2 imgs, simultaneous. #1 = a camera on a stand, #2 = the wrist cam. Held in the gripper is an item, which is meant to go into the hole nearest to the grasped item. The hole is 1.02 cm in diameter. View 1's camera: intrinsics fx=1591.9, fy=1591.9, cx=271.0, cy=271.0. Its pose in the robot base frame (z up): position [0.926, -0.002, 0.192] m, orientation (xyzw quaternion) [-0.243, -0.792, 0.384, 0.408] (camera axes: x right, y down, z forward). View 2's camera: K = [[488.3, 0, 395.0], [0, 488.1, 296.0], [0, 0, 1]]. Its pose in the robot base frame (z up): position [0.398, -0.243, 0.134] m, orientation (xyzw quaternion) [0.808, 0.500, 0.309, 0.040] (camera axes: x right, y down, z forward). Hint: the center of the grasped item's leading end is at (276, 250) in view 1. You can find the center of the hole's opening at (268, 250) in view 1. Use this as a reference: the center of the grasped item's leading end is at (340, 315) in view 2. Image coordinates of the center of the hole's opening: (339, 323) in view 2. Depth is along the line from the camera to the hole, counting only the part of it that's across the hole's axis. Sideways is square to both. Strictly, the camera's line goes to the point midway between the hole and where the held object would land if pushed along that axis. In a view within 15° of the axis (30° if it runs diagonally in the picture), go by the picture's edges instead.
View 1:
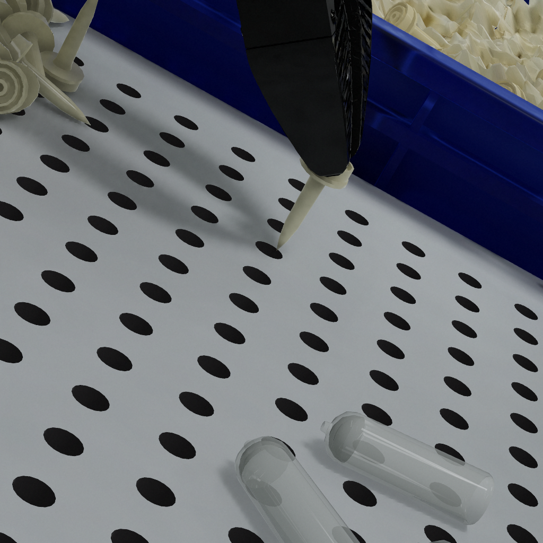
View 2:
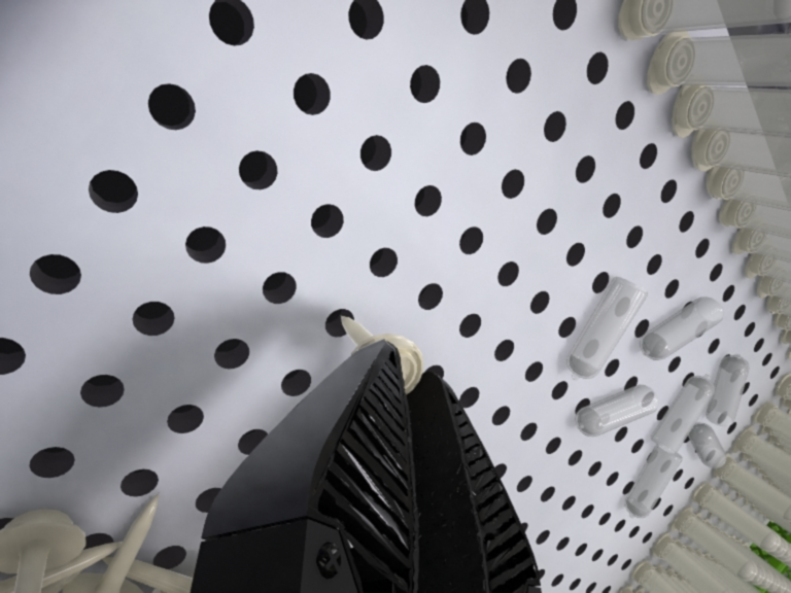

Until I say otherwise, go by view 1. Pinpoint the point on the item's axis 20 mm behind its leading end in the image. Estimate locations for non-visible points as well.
(304, 202)
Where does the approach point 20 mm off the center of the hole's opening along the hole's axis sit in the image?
(297, 200)
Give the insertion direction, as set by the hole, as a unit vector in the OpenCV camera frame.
[-0.46, 0.81, 0.37]
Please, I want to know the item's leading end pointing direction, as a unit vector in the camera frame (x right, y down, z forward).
[-0.47, 0.80, 0.38]
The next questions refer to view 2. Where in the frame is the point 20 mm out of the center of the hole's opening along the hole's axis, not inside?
(364, 351)
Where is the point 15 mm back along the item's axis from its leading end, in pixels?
(359, 335)
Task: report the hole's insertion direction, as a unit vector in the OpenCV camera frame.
[-0.46, -0.37, 0.81]
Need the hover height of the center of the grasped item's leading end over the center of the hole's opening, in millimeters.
0.4
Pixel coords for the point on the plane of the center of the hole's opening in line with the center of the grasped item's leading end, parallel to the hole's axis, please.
(340, 315)
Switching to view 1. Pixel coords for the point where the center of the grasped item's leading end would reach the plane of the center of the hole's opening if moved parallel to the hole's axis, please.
(275, 251)
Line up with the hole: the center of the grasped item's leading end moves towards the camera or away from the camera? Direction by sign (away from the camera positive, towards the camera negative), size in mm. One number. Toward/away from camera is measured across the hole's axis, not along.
-1.8
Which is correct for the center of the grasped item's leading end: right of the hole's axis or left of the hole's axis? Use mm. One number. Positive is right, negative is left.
2.3
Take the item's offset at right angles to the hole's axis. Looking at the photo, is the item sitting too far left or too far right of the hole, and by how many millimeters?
Too far right, 2.3 mm
